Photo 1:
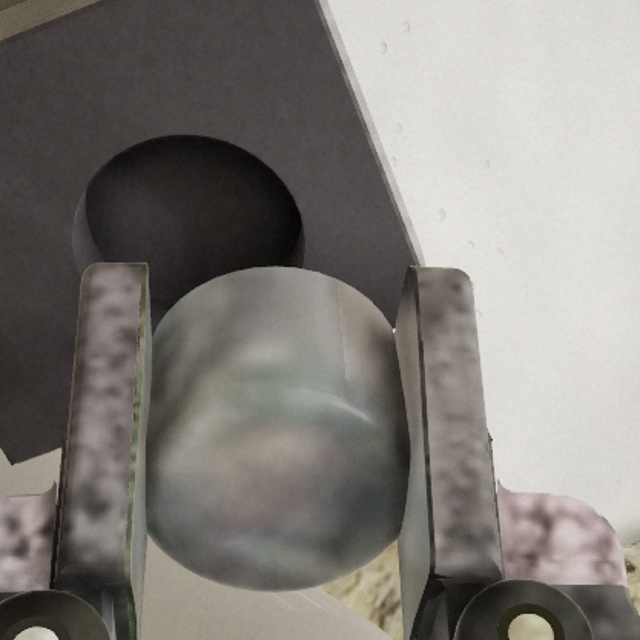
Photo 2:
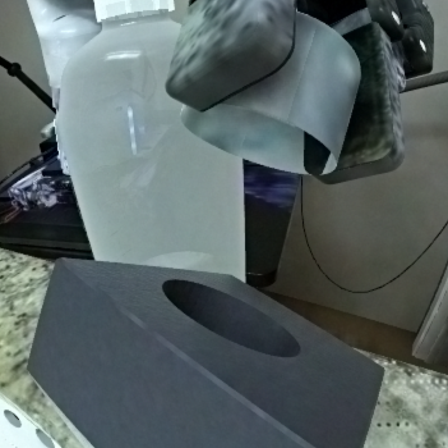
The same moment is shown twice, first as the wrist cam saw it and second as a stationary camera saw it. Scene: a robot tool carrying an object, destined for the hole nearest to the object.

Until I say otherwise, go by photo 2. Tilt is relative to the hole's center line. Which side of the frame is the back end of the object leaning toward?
Left

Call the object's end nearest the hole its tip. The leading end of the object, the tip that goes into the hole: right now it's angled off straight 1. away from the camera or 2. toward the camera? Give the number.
2

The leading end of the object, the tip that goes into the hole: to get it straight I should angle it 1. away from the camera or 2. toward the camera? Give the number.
1

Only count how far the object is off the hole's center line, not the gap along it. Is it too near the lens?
Yes

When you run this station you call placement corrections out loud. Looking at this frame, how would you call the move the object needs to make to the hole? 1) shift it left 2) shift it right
2
